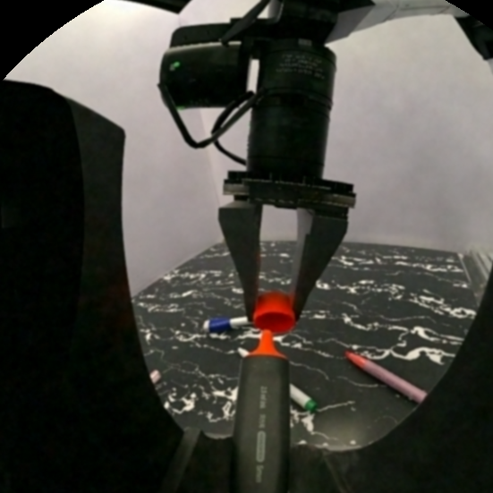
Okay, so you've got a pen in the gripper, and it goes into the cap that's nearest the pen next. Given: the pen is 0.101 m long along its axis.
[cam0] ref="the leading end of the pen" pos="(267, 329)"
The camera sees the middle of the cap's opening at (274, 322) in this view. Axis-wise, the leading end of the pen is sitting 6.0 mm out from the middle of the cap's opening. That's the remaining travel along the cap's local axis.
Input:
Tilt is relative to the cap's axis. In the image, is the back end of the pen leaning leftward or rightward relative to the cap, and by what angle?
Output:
Leftward, 2°
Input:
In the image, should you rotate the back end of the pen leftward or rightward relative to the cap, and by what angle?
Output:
Rightward, 2°
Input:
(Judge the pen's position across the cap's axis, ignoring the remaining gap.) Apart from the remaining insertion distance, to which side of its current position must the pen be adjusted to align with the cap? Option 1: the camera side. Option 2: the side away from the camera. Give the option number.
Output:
1
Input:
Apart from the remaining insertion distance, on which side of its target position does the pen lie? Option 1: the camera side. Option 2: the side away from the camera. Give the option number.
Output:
2
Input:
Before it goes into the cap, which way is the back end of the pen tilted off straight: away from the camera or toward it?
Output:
The back end is tilted 10° away from the camera.
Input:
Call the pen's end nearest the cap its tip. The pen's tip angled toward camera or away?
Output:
toward
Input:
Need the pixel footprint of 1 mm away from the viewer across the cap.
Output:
1.3
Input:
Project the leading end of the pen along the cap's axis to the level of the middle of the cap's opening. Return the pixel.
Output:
(267, 324)
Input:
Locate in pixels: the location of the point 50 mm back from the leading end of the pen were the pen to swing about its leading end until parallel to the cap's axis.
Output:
(265, 388)
